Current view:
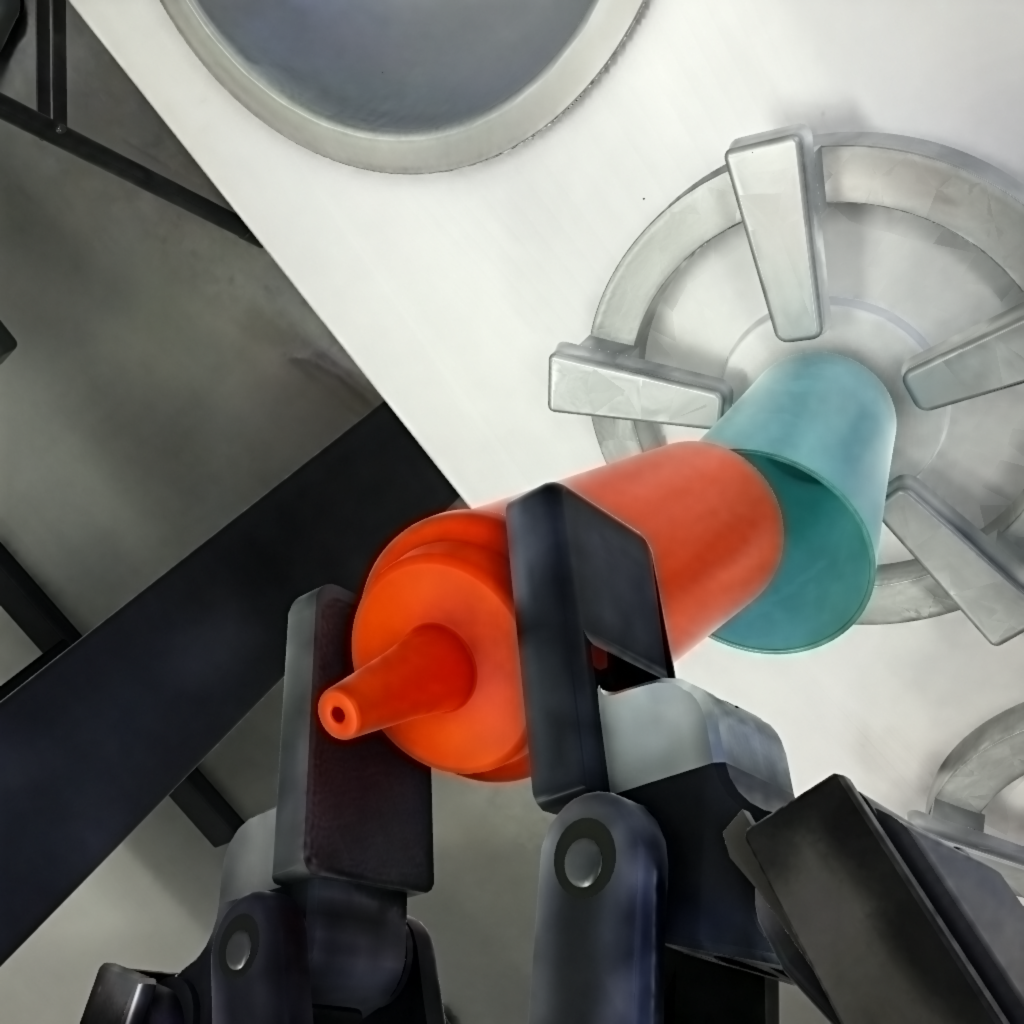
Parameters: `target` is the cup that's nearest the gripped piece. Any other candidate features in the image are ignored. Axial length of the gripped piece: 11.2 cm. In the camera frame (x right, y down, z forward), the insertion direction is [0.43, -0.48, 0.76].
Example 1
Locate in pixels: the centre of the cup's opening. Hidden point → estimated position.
(751, 556)
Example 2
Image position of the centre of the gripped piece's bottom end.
(696, 529)
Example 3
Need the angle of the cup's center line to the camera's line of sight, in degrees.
35°
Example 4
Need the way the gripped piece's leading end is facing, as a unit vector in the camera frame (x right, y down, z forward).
[0.48, -0.16, 0.86]
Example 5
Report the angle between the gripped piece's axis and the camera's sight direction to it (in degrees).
22°
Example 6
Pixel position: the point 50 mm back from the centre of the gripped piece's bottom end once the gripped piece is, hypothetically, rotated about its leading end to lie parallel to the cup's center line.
(603, 683)
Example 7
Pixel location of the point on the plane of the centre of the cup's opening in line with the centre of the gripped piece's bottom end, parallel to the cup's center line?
(709, 507)
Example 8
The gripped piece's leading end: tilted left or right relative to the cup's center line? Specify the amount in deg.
right, 10°
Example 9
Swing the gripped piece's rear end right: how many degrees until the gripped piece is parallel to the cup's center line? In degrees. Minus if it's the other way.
10
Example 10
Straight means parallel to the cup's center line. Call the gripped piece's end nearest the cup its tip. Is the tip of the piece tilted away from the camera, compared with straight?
Yes
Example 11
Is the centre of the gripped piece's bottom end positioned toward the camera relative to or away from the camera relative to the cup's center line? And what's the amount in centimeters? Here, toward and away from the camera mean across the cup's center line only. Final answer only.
toward, 0.59 cm
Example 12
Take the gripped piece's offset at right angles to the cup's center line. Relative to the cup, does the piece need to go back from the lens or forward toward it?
Back from the lens, 5.9 mm.
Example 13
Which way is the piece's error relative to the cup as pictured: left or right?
Left
